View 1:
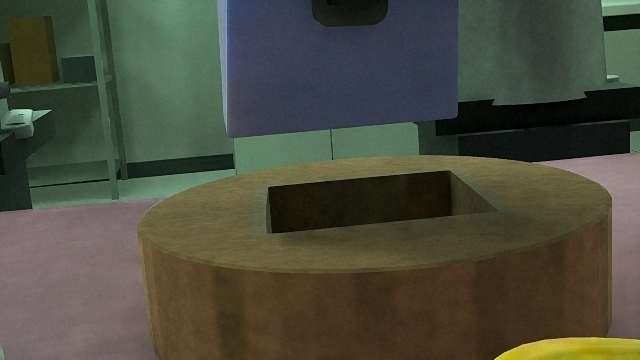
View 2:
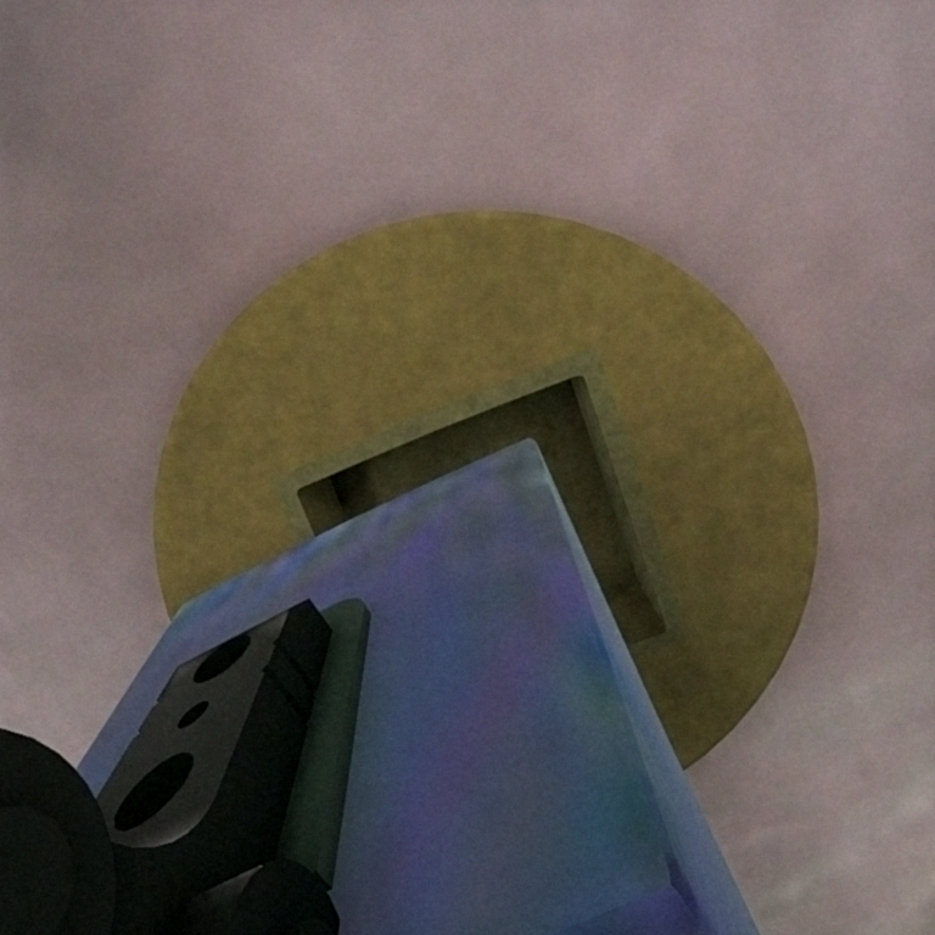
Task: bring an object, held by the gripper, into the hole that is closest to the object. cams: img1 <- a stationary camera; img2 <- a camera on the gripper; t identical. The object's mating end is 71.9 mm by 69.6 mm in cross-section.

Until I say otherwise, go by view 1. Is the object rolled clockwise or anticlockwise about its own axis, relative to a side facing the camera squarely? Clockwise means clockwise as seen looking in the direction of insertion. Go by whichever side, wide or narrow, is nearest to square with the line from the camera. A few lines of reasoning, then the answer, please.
Across its leading end, its midline runs from (222, 114) to (430, 98)
Square to the camera, that would run from (222, 111) to (434, 101)
So it's rolled about 9° anticlockwise
Final answer: anticlockwise
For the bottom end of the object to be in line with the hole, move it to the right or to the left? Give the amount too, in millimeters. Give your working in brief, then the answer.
Leading end at (328, 106), hole at (369, 198)
Gap along the axis ≈ 33.6 mm
Pushed straight in, it lands at (334, 202)
Its miss has a component of 35.1 px to the left
Scale that way ≈ 2.86 px/mm
Offset = 35.1 / 2.86 = 12.3 mm
Final answer: 12.3 mm right
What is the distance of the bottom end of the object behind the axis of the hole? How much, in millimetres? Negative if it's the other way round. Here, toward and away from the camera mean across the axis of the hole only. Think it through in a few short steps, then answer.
View 1: leading end at (328, 106), hole at (369, 198)
View 2: leading end at (430, 666), hole at (484, 565)
Let g be the gap along the axis, d the offset away from view 1's camera, and s the offset to the right in view 1
s ≈ -12.2 mm
In view 1 it looks 32.0 mm out along the axis: 0.97 g + 0.23 d = 32.0
In view 2 it looks 18.7 mm out along the axis: 0.41 g - 0.89 d - 0.19 s = 18.7
Solving: g = 33.7 mm, d = -2.9 mm
Final answer: -2.9
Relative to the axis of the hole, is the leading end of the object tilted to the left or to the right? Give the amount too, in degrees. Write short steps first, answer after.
Leading end at (328, 106)
20 mm back along its center line: (325, 47)
If it were straight, that would be at (324, 47)
The difference has a component of 1.6 px to the right
At about 2.99 px/mm, that's 1.6 / 2.99 = 0.5 mm
Its tail end leans asin(0.5 / 20) = 1° that way, so its leading end points to the left
Final answer: 1° left
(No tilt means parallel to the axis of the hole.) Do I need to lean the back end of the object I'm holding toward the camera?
No.
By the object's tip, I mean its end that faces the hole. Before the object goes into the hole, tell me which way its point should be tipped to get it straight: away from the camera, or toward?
Toward
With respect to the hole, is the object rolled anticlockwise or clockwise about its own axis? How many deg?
4° anticlockwise
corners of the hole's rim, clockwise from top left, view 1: (263, 186), (449, 170), (501, 212), (266, 234)
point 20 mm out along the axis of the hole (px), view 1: (366, 142)
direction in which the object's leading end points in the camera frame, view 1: [0.05, 0.95, 0.30]
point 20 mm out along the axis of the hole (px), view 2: (486, 604)
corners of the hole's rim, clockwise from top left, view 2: (284, 485), (582, 373), (671, 639), (400, 727)
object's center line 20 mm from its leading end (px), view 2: (428, 745)
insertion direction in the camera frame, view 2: [0.01, -0.25, 0.97]
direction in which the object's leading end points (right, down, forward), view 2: [-0.04, -0.33, 0.94]
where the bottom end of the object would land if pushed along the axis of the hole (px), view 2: (439, 588)
